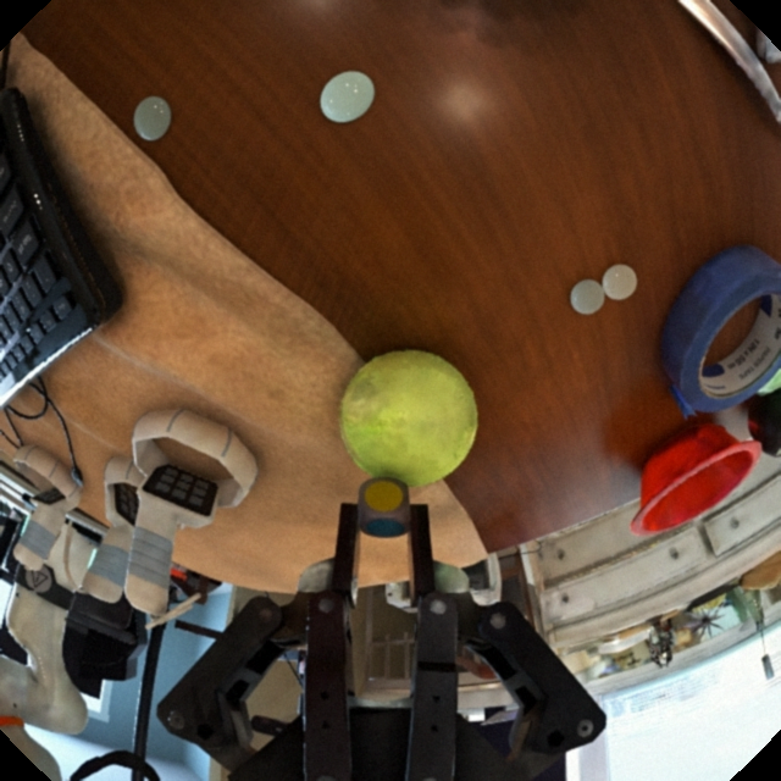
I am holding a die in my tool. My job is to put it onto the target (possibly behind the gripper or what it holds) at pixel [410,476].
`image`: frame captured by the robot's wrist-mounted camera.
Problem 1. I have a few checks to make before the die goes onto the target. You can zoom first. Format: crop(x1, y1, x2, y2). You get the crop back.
crop(300, 420, 460, 580)
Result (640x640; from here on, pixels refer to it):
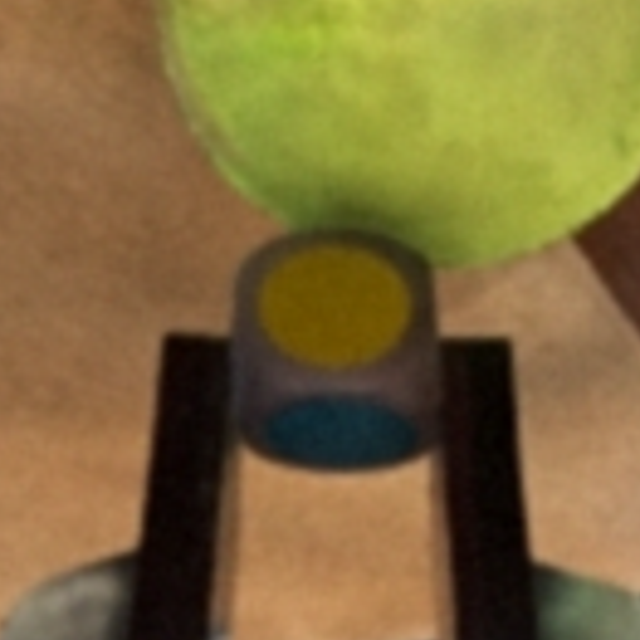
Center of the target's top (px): (441, 225)
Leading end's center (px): (336, 277)
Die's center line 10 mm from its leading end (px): (336, 357)
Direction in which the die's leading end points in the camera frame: [-0.01, -0.64, 0.77]
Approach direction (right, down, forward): [0.00, -0.69, 0.73]
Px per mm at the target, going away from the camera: 5.2
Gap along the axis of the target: 3.0 mm
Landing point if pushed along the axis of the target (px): (337, 253)
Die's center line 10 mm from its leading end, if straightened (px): (335, 360)
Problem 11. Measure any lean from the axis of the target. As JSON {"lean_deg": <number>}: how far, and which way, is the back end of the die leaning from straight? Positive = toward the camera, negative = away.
{"lean_deg": 3}
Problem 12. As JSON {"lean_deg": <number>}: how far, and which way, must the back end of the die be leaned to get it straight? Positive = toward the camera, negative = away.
{"lean_deg": -3}
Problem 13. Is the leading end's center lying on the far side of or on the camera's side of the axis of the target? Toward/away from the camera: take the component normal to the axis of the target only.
Far side
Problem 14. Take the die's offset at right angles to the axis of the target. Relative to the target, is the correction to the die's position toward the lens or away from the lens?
Toward the lens
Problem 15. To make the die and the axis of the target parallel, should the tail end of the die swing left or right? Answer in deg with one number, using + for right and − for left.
0
